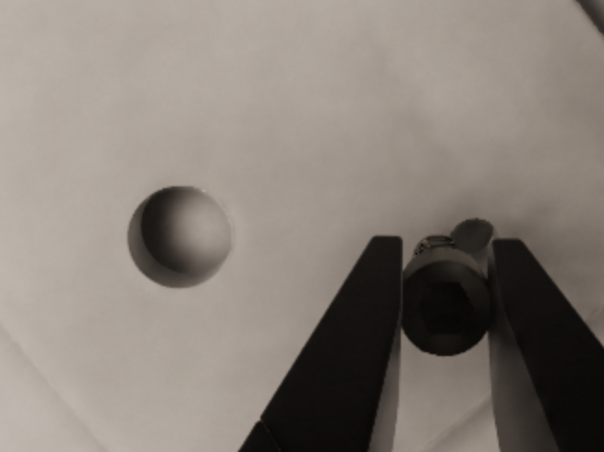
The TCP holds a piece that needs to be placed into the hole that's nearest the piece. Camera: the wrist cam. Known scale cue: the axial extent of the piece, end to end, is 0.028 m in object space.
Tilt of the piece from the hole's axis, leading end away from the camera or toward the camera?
Away
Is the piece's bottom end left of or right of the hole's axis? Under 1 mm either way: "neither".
Left
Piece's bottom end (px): [436, 258]
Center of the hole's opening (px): [475, 244]
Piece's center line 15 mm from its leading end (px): [440, 281]
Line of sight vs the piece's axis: 13.3°
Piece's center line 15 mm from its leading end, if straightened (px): [444, 289]
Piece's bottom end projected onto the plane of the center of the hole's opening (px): [435, 252]
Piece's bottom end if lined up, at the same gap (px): [477, 249]
